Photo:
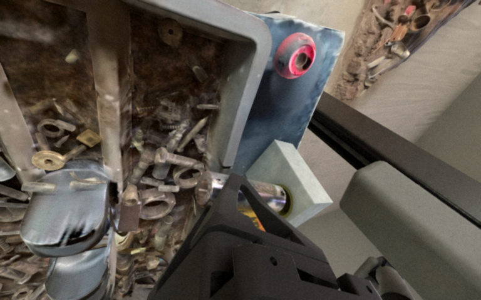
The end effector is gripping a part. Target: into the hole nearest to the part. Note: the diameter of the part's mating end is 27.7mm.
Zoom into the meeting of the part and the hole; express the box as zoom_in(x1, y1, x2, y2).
zoom_in(170, 110, 350, 290)
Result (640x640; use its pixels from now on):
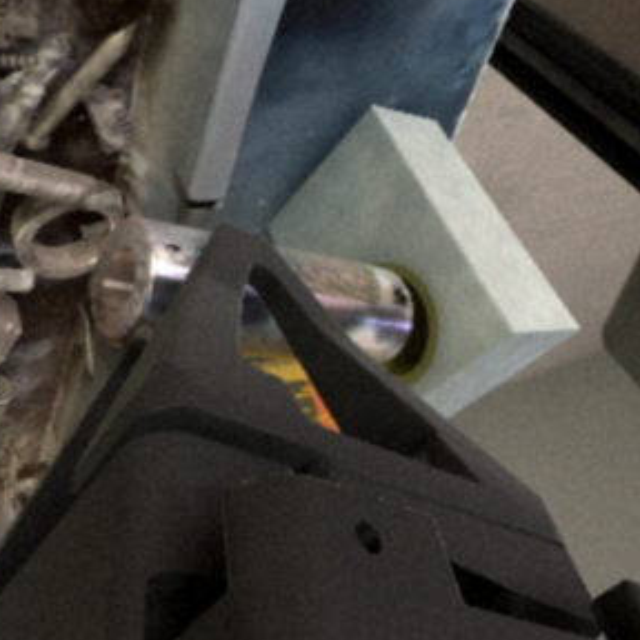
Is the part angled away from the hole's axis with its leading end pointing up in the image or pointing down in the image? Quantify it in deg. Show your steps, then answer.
Leading end at (376, 316)
50 mm back along its center line: (236, 298)
If it were straight, that would be at (234, 319)
The difference has a component of 21.2 px up in the image
At about 4.3 px/mm, that's 21.2 / 4.3 = 4.9 mm
Its tail end leans asin(4.9 / 50) = 6° that way, so its leading end points down in the image
Answer: down, 6°
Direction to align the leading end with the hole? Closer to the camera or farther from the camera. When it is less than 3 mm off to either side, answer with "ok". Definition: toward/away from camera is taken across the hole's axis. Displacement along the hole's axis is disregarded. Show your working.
Leading end at (376, 316), hole at (387, 324)
Gap along the axis ≈ 9.9 mm
Pushed straight in, it lands at (399, 315)
Its miss has a component of 13.0 px closer to the camera
Scale that way ≈ 2.61 px/mm
Offset = 13.0 / 2.61 = 5.0 mm
Answer: farther
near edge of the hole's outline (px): (428, 323)
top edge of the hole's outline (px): (383, 273)
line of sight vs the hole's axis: 41°
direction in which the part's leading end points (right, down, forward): [0.78, 0.24, 0.58]
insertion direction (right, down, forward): [0.79, 0.14, 0.59]
